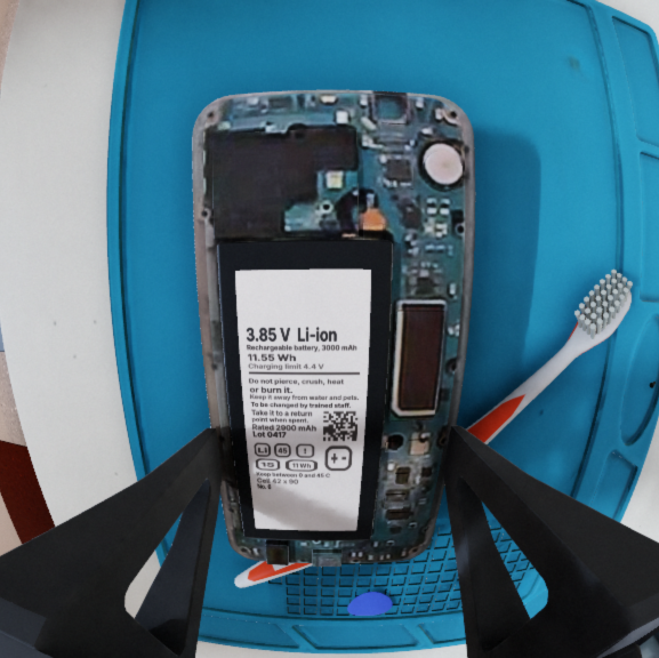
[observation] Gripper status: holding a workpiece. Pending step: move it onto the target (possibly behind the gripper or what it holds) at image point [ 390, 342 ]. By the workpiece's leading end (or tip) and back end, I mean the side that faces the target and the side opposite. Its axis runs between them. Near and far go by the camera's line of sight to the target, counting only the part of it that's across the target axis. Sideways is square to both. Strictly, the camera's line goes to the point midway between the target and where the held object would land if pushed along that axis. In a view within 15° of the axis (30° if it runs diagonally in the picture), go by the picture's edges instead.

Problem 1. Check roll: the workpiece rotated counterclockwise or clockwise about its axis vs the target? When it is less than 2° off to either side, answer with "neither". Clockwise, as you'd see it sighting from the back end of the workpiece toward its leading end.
neither

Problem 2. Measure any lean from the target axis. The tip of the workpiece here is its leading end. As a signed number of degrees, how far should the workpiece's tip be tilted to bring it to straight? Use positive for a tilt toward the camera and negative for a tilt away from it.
-3°

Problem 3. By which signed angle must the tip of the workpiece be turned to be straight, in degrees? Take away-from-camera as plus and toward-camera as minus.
+3°
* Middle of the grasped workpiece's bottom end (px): (335, 375)
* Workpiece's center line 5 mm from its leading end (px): (336, 382)
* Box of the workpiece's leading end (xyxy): [194, 101, 469, 555]
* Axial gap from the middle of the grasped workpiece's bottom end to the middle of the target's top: 24.6 mm
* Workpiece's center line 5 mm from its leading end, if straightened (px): (335, 381)
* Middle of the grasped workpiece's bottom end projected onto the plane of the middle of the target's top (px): (334, 350)
